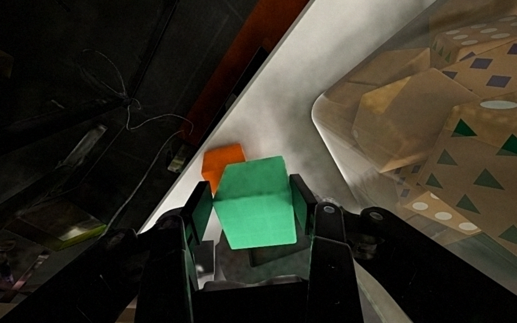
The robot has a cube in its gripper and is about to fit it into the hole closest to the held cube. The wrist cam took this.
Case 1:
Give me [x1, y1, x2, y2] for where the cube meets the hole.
[190, 153, 360, 323]
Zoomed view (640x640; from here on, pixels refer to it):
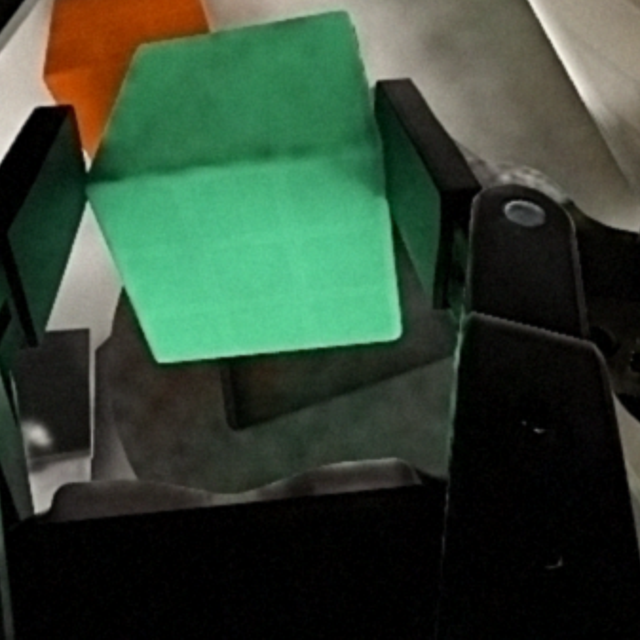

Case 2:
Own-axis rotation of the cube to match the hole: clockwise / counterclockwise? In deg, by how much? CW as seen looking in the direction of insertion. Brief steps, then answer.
Across its leading end, its midline runs from (173, 271) to (383, 246)
Matched to the hole, that would run from (171, 290) to (377, 229)
So it's rolled about 12° clockwise
Final answer: 12° counterclockwise

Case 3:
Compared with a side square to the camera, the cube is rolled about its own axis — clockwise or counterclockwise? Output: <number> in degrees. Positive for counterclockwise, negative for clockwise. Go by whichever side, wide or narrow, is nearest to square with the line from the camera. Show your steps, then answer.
Across its leading end, its midline runs from (173, 271) to (383, 246)
Square to the camera, that would run from (172, 293) to (376, 226)
So it's rolled about 14° clockwise
Final answer: -14

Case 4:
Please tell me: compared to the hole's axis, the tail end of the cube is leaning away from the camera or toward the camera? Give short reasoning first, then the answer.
If it were straight, the cube would be seen about 36° from end-on
It's seen about 40° from end-on
Its tail end leans 40 - 36 = 4° away from the camera, so its leading end points toward the camera
Final answer: away

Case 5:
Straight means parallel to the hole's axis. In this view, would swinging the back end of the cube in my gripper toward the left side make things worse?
No

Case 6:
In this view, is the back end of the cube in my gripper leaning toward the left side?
No
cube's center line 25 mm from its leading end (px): (256, 194)
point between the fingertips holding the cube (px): (228, 122)
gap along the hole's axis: 17.7 mm
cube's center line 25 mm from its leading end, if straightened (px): (250, 202)
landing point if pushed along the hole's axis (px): (291, 294)
